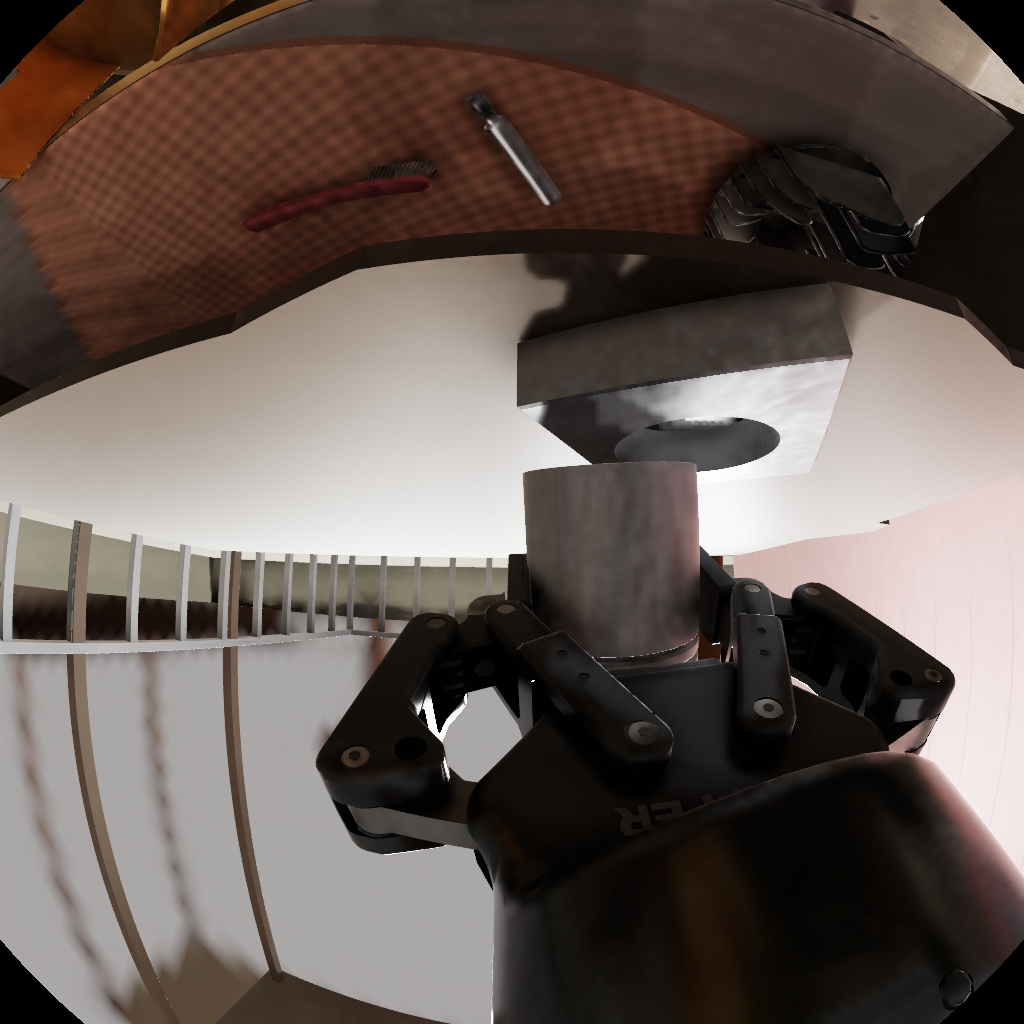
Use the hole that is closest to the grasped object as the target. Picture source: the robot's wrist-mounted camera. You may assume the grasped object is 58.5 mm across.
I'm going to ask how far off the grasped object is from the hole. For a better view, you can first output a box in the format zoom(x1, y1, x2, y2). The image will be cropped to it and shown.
zoom(380, 210, 970, 800)
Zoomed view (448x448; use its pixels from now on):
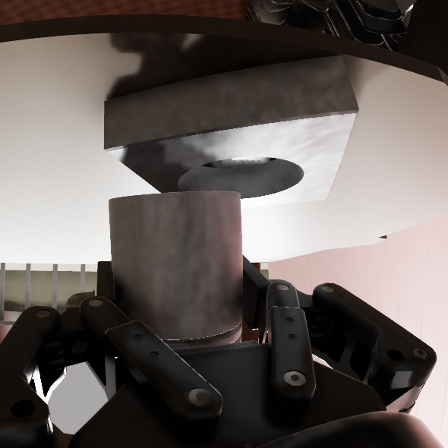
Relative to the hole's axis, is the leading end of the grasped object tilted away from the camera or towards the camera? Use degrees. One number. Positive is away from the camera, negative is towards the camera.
-13
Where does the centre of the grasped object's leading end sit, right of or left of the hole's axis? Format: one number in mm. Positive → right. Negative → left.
-31.2
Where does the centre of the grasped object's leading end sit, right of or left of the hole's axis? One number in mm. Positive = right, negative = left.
-31.2
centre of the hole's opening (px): (241, 181)
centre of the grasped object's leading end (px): (174, 196)
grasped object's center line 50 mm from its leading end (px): (178, 307)
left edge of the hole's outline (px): (178, 185)
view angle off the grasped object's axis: 87 degrees
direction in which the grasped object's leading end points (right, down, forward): [-0.05, -1.00, -0.03]
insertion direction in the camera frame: [0.01, -0.98, 0.19]
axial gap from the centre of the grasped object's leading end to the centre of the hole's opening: 7.7 mm
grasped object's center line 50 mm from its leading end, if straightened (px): (176, 311)
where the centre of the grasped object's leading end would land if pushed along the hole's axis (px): (173, 180)
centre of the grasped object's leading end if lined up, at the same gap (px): (242, 197)
